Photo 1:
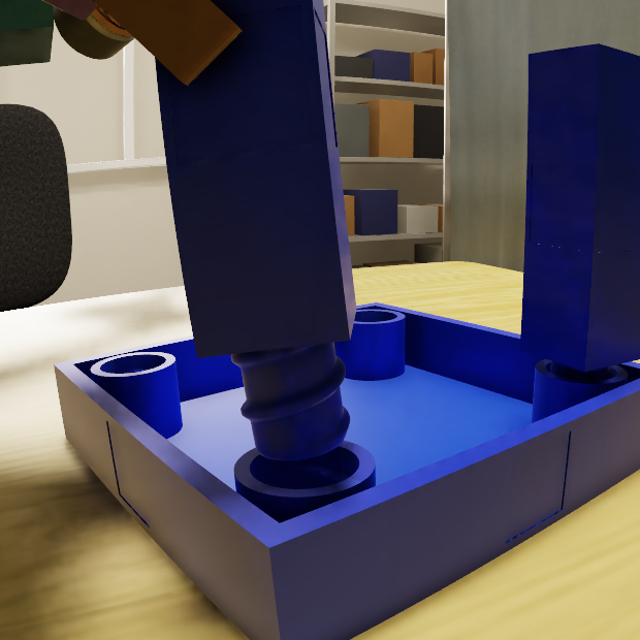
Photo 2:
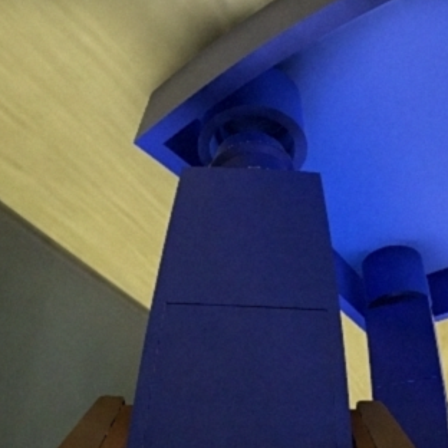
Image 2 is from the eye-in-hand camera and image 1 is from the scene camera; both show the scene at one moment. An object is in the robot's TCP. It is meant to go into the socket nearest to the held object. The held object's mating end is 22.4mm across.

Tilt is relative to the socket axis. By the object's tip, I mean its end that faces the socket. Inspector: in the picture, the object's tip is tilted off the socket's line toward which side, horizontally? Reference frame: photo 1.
Right
